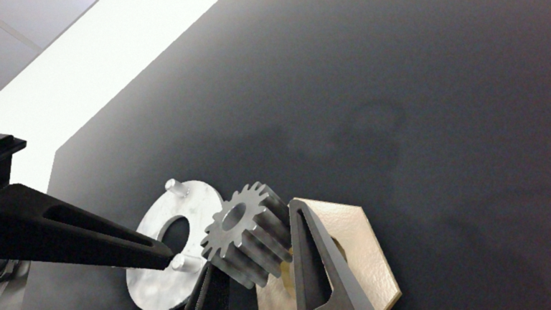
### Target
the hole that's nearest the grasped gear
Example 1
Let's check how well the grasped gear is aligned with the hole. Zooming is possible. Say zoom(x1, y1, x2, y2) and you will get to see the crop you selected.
zoom(190, 90, 410, 310)
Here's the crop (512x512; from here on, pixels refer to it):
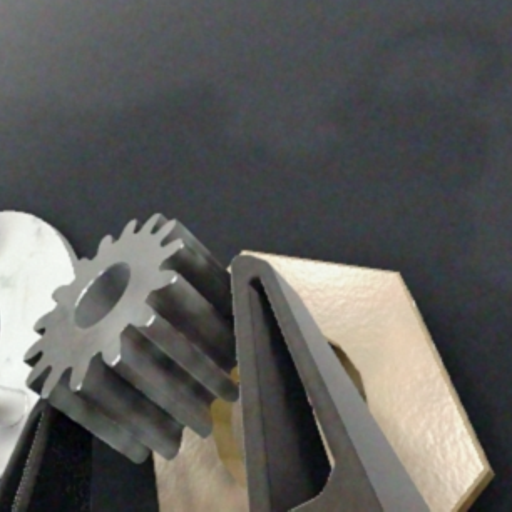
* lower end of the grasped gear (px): [181, 362]
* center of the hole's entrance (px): [284, 408]
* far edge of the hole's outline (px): [214, 379]
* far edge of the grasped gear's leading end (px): [128, 350]
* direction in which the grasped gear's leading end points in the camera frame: [0.61, 0.69, 0.39]
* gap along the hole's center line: 43.3 mm
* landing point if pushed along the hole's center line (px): [254, 392]

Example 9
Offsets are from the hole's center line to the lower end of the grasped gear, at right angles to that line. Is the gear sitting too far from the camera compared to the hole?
Yes

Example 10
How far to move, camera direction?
9.4 mm toward the camera.

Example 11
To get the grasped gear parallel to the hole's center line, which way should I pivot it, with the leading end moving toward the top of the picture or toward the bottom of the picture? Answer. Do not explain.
up

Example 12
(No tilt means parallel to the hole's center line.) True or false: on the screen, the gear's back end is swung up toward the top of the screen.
True

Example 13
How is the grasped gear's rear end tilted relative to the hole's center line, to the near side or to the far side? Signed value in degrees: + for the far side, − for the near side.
21.7

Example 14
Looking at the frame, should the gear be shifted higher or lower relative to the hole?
Lower

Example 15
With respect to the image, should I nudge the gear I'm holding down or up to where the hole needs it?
down
